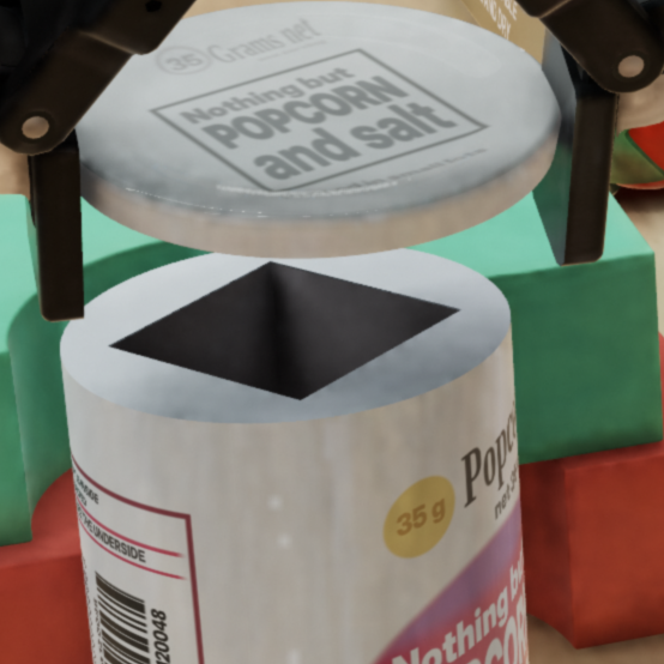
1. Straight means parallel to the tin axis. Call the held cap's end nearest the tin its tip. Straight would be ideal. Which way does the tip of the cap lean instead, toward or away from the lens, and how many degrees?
Away from the lens, 5°

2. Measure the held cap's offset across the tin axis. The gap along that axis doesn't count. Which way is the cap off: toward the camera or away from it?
Toward the camera, 11 mm.

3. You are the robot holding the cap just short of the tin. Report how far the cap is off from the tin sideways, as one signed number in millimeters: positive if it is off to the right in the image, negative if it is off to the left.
+6 mm

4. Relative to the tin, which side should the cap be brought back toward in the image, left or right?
Left

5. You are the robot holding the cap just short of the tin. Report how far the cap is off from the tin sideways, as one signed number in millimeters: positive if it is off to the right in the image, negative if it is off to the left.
+6 mm

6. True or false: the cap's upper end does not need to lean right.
true

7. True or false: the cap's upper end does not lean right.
false
